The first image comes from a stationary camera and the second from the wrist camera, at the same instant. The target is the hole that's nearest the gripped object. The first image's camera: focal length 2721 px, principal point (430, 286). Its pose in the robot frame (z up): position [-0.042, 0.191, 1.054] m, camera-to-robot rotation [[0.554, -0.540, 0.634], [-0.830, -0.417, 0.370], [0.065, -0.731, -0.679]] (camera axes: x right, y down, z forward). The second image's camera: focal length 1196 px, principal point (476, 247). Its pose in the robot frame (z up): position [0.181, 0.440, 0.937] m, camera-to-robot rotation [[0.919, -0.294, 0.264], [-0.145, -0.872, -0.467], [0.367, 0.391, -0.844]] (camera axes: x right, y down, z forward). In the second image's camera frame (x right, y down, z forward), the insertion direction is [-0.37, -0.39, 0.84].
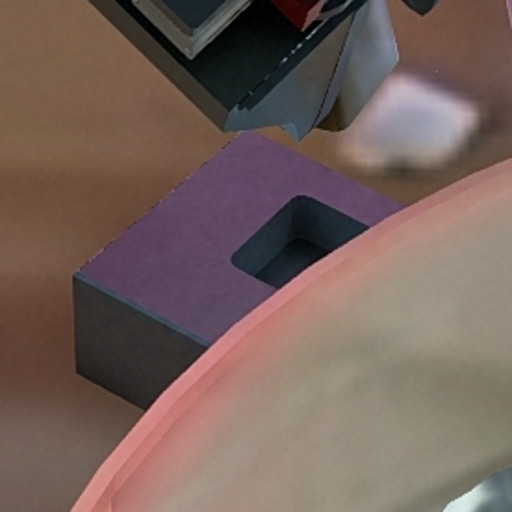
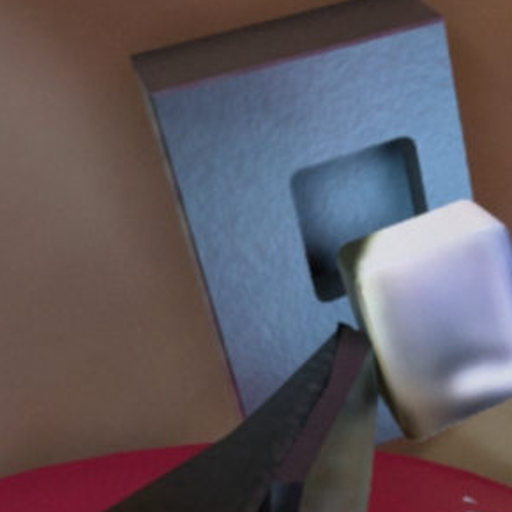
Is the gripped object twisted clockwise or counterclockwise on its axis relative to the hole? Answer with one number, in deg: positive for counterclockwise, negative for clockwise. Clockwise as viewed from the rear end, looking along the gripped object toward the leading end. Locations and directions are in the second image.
3.5
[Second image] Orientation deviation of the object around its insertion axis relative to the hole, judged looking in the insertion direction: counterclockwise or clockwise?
counterclockwise
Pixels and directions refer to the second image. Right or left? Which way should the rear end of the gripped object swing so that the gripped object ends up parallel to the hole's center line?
right
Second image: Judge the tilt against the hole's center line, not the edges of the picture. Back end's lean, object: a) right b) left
b
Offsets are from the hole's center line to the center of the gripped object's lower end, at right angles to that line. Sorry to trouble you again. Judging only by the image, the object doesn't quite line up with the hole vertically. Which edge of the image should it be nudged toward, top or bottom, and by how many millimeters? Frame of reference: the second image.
Bottom, 2.5 mm
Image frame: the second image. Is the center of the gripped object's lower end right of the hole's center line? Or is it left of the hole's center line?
left
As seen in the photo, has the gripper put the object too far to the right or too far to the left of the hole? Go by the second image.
It has put it too far to the left.
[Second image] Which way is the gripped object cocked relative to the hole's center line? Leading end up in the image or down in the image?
down
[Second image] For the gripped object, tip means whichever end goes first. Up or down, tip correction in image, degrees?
Up 12.5°
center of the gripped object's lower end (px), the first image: (312, 81)
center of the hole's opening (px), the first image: (322, 257)
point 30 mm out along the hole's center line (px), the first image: (330, 104)
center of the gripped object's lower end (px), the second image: (428, 301)
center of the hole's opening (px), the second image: (365, 220)
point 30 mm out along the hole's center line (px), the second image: (430, 305)
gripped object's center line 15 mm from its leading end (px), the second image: (457, 332)
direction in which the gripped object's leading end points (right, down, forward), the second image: [-0.26, -0.20, 0.94]
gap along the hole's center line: 33.4 mm
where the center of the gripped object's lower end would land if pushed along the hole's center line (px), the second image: (355, 207)
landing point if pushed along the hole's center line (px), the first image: (304, 253)
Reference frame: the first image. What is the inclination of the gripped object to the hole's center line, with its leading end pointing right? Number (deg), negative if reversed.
13.1
